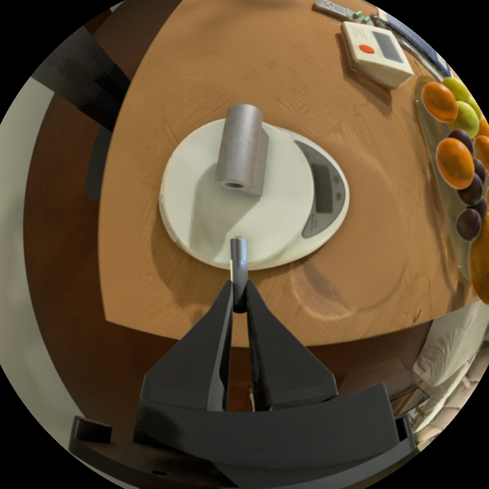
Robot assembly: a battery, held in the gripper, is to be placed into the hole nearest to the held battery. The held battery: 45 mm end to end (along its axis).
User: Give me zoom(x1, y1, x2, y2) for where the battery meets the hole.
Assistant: zoom(160, 150, 320, 310)
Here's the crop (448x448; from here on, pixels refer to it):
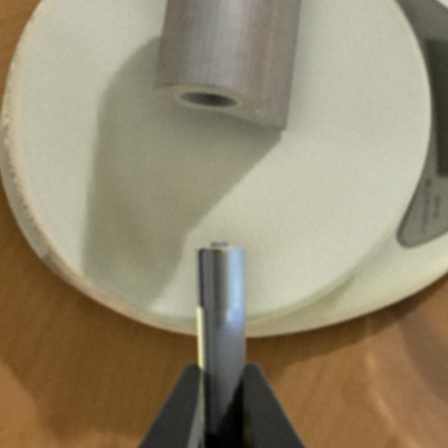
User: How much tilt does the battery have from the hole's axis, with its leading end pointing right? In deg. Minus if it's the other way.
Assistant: -8
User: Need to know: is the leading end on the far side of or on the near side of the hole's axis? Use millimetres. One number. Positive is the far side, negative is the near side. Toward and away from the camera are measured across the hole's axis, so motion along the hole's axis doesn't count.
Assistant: 6
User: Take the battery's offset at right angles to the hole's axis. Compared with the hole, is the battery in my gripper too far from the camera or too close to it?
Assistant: It's too far from the camera.
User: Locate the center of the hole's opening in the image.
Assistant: (207, 99)
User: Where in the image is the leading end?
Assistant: (219, 241)
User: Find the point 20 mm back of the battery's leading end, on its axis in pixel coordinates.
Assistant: (220, 339)
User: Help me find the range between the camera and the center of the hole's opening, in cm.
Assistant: 10.0 cm
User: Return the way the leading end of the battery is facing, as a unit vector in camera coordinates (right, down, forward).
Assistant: [-0.01, -0.99, -0.10]
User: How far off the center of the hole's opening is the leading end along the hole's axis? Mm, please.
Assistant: 27 mm
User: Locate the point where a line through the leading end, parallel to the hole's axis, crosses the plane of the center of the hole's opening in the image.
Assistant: (236, 109)
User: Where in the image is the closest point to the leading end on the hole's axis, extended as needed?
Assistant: (189, 240)
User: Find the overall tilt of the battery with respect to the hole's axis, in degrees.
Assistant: 8
